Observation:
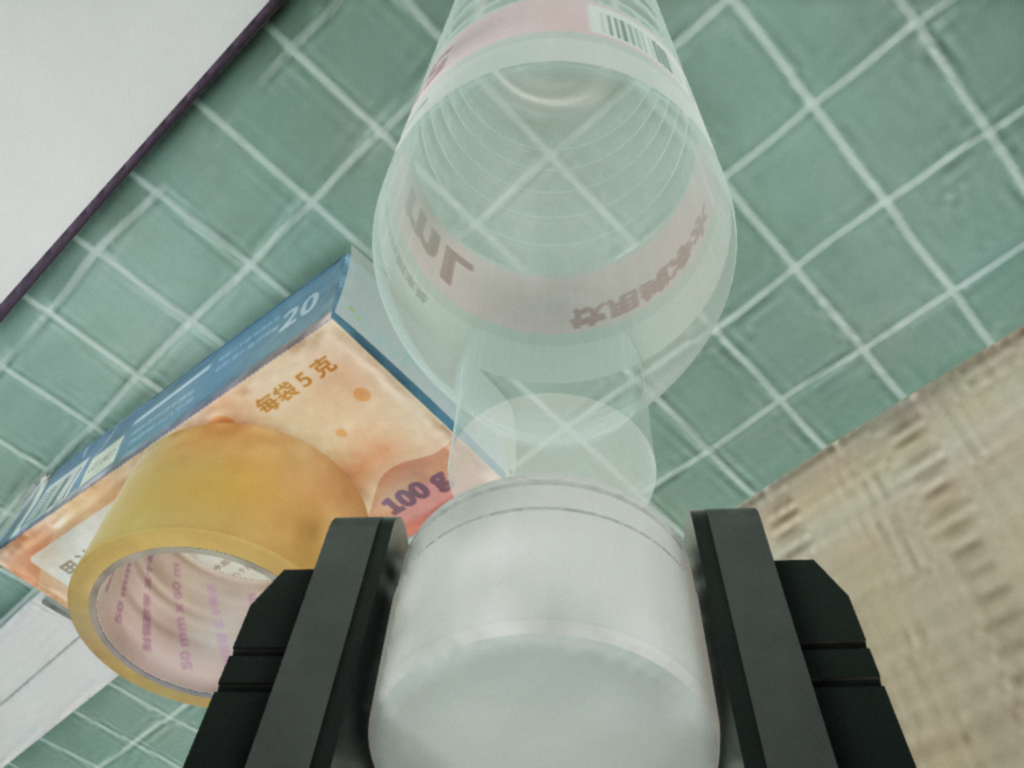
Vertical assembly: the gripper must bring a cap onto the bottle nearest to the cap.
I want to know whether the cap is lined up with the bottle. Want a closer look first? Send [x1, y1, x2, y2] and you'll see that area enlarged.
[240, 148, 860, 768]
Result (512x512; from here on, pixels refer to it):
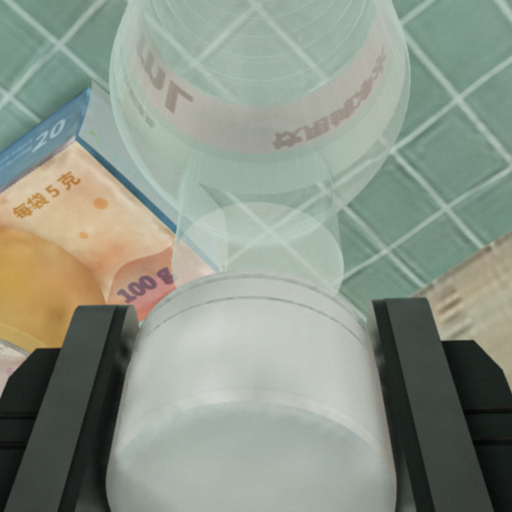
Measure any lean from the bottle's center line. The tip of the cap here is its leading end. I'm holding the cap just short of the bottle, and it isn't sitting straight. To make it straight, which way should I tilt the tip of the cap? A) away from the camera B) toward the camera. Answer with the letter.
B
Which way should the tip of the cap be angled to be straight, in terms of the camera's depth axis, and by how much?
Toward the camera, 5°
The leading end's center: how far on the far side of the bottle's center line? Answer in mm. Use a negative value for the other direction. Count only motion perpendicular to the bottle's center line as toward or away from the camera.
-2
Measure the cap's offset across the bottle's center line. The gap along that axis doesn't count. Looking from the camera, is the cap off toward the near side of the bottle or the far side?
Near side
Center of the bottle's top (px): [257, 271]
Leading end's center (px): [252, 364]
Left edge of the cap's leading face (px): [134, 362]
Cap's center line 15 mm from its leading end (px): [251, 460]
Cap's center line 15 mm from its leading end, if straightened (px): [251, 467]
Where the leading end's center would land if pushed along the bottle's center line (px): [254, 263]
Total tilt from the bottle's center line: 5 deg
